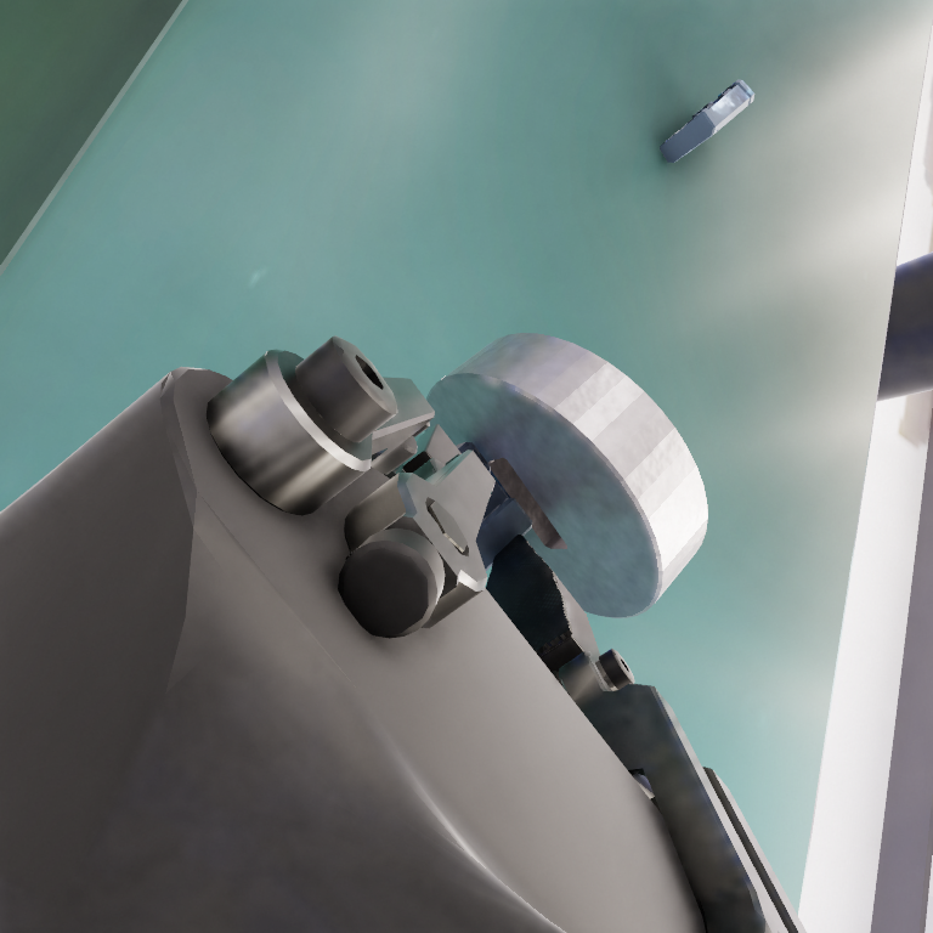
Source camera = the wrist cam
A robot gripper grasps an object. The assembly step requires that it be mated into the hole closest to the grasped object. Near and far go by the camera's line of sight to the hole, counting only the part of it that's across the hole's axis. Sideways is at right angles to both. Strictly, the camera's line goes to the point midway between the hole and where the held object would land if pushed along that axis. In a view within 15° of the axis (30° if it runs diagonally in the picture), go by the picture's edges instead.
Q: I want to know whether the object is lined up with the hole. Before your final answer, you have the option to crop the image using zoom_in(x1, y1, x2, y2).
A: zoom_in(360, 350, 630, 620)
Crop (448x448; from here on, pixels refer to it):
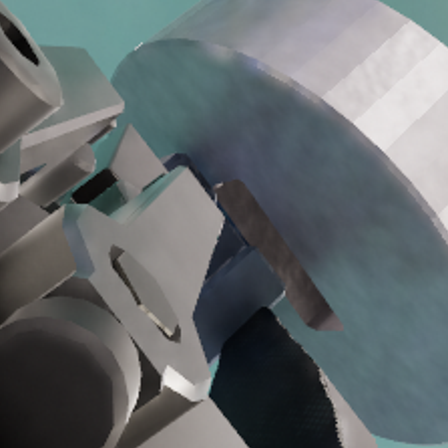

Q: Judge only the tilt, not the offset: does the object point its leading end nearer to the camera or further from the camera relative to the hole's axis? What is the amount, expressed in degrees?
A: 7° nearer

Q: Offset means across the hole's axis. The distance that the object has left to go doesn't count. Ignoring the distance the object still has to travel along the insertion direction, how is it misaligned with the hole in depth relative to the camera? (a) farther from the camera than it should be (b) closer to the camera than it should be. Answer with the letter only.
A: a

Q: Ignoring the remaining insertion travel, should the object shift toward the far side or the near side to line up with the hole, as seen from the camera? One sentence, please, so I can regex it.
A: It should shift toward the near side.
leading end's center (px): [227, 221]
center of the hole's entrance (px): [276, 257]
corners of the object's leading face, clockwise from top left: [163, 154], [184, 147], [292, 291], [266, 289]
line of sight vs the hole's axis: 63°
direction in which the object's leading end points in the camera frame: [0.72, -0.62, 0.31]
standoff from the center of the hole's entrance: 0.9 mm
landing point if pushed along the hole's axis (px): [230, 218]
